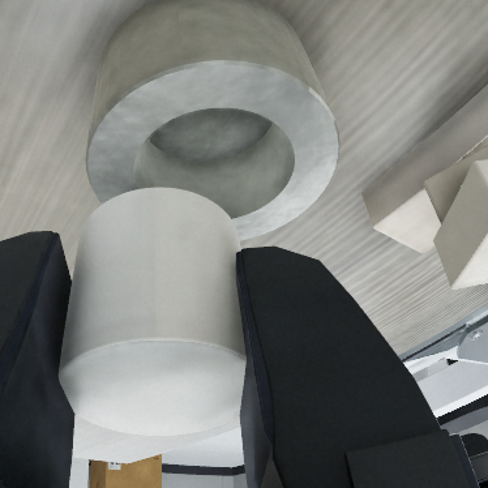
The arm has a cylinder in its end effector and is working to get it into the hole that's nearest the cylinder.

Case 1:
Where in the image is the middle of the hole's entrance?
(215, 171)

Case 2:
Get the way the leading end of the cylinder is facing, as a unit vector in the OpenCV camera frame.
[0.01, -0.58, 0.81]

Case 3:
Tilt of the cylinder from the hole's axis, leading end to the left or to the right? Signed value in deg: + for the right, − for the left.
-0.9

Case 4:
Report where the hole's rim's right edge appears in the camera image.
(294, 166)

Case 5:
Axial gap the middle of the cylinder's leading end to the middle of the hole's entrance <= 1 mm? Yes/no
no

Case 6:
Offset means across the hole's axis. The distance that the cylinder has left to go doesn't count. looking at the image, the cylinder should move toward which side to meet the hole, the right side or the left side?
the right side

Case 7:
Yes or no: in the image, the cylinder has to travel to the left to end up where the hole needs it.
No

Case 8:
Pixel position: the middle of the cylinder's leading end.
(159, 249)

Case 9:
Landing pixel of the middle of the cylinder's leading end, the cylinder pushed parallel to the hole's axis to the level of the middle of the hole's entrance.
(158, 198)

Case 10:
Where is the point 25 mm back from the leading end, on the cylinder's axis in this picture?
(159, 369)

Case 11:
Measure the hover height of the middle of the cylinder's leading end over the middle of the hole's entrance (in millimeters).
12.4 mm

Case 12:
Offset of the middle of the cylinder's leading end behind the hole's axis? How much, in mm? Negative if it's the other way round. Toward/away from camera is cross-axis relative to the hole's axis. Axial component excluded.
6.5

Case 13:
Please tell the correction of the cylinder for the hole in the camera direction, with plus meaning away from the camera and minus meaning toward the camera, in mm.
-6.5 mm

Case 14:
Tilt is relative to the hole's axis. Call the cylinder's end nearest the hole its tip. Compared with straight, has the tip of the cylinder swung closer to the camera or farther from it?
farther

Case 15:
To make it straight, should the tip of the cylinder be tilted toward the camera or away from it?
The tip should be tilted 10.6° toward the camera.

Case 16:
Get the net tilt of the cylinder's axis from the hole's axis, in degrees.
10.6 deg
